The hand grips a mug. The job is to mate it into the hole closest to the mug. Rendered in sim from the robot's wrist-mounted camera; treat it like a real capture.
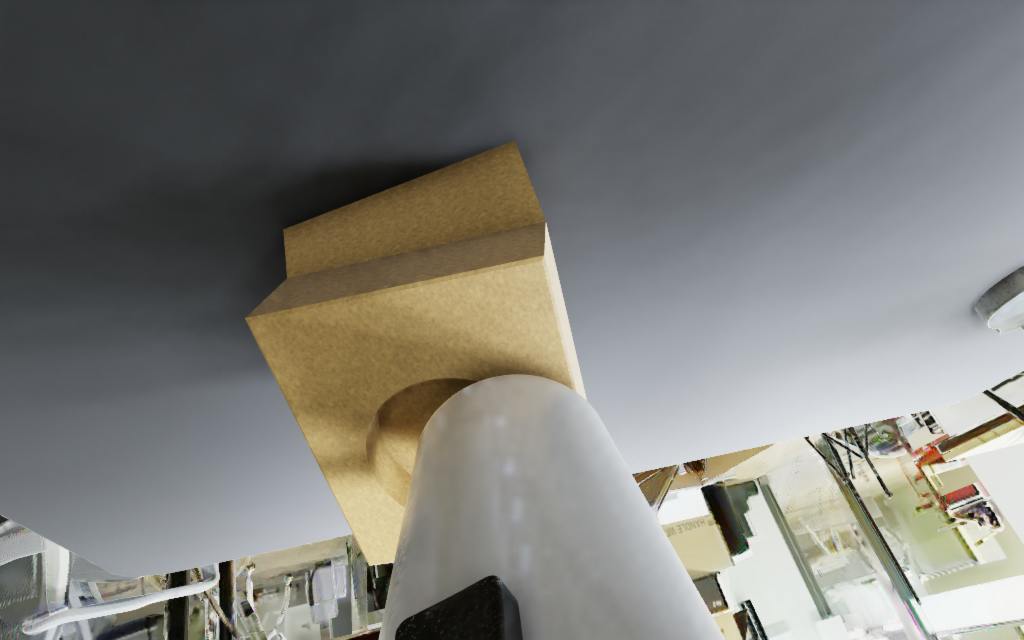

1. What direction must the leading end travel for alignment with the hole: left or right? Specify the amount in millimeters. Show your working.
Leading end at (512, 457), hole at (458, 457)
Gap along the axis ≈ 9.1 mm
Pushed straight in, it lands at (514, 442)
Its miss has a component of 52.5 px right
Scale that way ≈ 2.53 px/mm
Offset = 52.5 / 2.53 = 20.8 mm
So: Left, 20.8 mm
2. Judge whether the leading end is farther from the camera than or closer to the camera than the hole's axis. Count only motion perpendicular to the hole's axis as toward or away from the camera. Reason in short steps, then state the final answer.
Leading end at (512, 457), hole at (458, 457)
Gap along the axis ≈ 9.1 mm
Pushed straight in, it lands at (514, 442)
Its miss has a component of 23.8 px closer to the camera
Scale that way ≈ 1.99 px/mm
Offset = 23.8 / 1.99 = 12.0 mm
So: Closer
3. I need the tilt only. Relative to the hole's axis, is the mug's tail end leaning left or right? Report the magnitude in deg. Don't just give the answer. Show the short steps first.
Leading end at (512, 457)
50 mm back along its center line: (528, 555)
If it were straight, that would be at (502, 568)
The difference has a component of 23.5 px right
At about 3.35 px/mm, that's 23.5 / 3.35 = 7.0 mm
Its tail end leans asin(7.0 / 50) = 8° that way, so its leading end points left
So: Right, 8°
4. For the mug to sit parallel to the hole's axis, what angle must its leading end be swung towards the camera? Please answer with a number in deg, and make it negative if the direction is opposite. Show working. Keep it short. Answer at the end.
Leading end at (512, 457)
50 mm back along its center line: (528, 555)
If it were straight, that would be at (502, 568)
The difference has a component of 14.1 px closer to the camera
At about 2.35 px/mm, that's 14.1 / 2.35 = 6.0 mm
Its tail end leans asin(6.0 / 50) = 7° that way, so its leading end points farther from the camera
So: 7
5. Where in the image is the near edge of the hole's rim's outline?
(469, 379)
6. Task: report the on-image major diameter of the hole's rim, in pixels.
188 px
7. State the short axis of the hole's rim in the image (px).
145 px
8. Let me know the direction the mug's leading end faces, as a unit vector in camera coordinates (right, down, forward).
[-0.09, -0.36, 0.93]
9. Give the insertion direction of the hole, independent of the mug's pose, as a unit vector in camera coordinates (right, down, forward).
[0.06, -0.45, 0.89]
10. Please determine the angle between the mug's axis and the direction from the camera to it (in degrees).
35°
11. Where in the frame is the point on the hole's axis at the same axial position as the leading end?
(455, 473)
